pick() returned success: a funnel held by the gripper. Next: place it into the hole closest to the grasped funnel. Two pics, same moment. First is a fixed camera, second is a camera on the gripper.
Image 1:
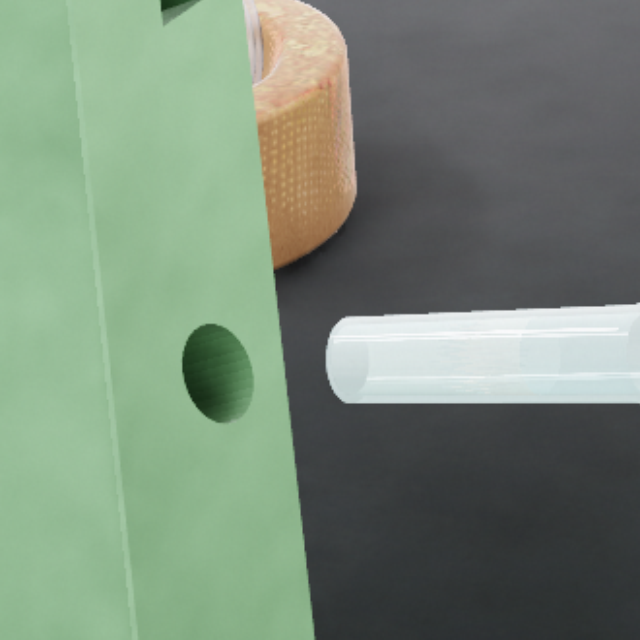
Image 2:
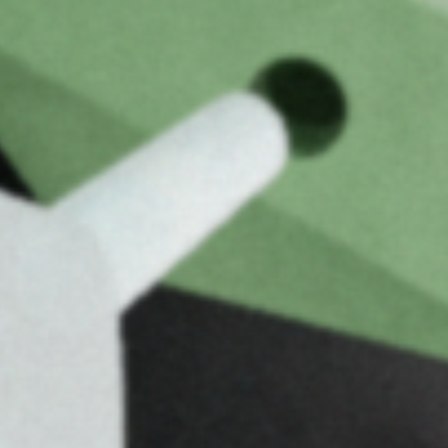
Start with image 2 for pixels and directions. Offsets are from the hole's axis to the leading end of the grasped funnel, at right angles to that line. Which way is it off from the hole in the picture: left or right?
Left
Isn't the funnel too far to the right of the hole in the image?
No
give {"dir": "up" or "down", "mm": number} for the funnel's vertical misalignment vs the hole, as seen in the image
{"dir": "up", "mm": 2.0}
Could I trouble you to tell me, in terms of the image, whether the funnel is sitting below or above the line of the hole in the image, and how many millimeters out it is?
Above, 2.0 mm
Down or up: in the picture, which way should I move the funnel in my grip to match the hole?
down
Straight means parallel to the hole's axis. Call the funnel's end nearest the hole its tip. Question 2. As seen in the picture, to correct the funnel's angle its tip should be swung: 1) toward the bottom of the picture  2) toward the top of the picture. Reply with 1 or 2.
1
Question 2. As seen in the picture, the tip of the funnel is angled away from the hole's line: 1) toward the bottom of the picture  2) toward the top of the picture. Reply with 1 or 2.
2
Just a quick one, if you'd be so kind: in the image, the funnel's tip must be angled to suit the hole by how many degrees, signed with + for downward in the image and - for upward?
+3°
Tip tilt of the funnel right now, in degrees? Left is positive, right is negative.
-13°
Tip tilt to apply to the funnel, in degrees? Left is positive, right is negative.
+13°
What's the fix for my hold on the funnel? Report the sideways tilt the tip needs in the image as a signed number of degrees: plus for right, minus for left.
-13°
